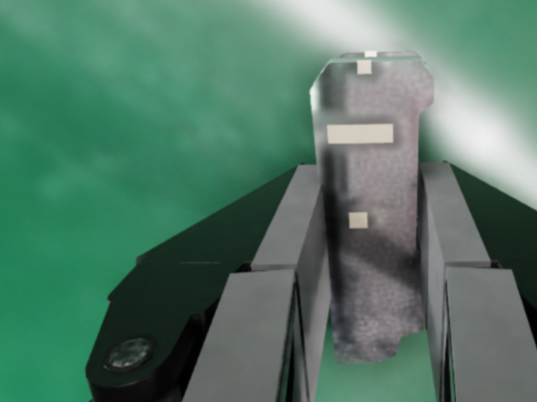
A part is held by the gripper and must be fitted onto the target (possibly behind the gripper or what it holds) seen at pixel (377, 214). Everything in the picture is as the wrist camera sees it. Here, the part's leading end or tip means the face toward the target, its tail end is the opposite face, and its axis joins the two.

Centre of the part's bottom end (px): x=375, y=227
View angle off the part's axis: 34°
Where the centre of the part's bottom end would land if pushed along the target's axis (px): x=375, y=213

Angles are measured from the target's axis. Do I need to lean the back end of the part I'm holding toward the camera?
Yes.

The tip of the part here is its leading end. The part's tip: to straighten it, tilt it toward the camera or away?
Away, by 10°.

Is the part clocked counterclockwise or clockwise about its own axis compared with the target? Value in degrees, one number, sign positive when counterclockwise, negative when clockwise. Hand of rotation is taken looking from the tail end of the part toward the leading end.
0

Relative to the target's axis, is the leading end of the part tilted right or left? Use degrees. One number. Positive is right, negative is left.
0
